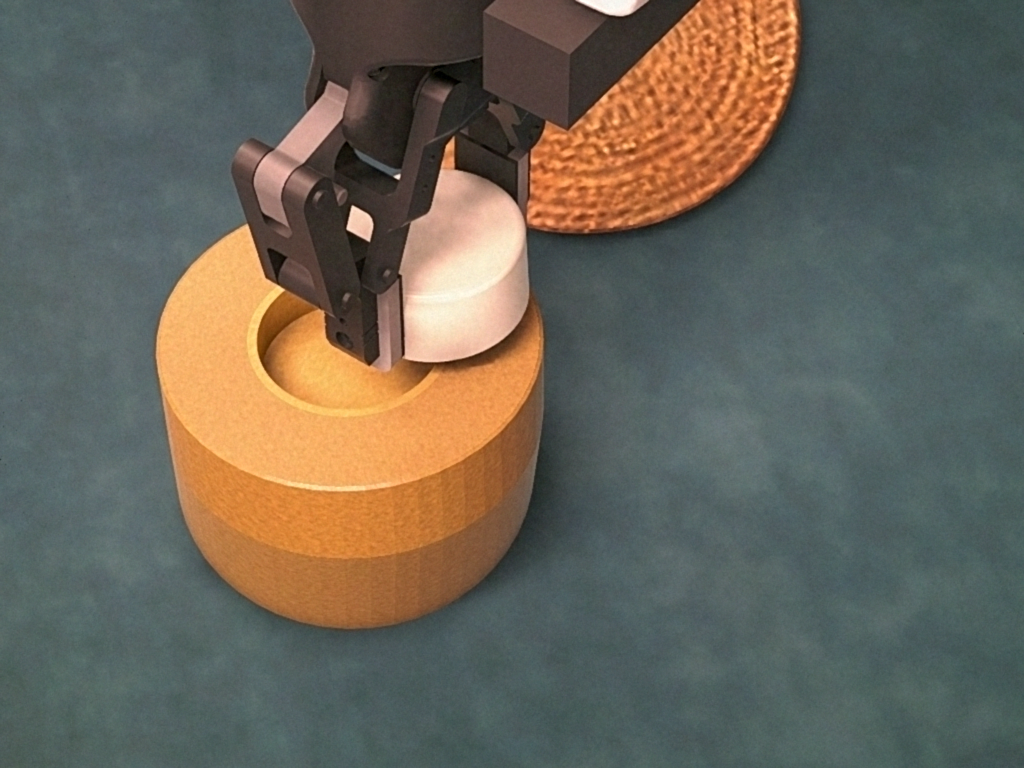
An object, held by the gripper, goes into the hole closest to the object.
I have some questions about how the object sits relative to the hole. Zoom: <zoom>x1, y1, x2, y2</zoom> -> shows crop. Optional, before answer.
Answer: <zoom>100, 0, 730, 630</zoom>
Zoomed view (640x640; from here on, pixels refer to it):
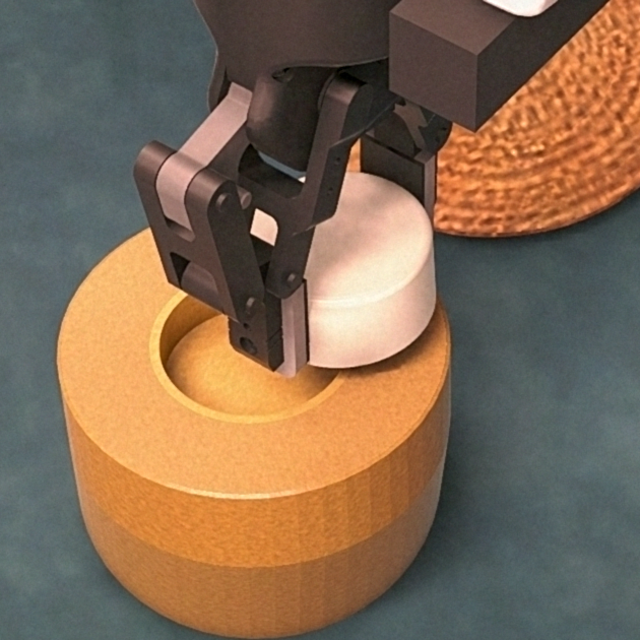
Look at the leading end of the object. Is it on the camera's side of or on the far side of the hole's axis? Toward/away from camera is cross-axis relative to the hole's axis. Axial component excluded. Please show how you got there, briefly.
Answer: Leading end at (342, 299), hole at (253, 342)
Gap along the axis ≈ 10.6 mm
Pushed straight in, it lands at (343, 323)
Its miss has a component of 13.3 px away from the camera
Scale that way ≈ 2.57 px/mm
Offset = 13.3 / 2.57 = 5.2 mm
Final answer: far side
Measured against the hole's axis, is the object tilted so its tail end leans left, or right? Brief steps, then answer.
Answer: Leading end at (342, 299)
20 mm back along its center line: (338, 251)
If it were straight, that would be at (340, 253)
The difference has a component of 2.1 px left
At about 3.5 px/mm, that's 2.1 / 3.5 = 0.6 mm
Its tail end leans asin(0.6 / 20) = 2° that way, so its leading end points right
Final answer: left
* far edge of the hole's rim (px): (250, 272)
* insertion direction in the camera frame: [0.01, 0.64, 0.77]
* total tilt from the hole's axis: 3°
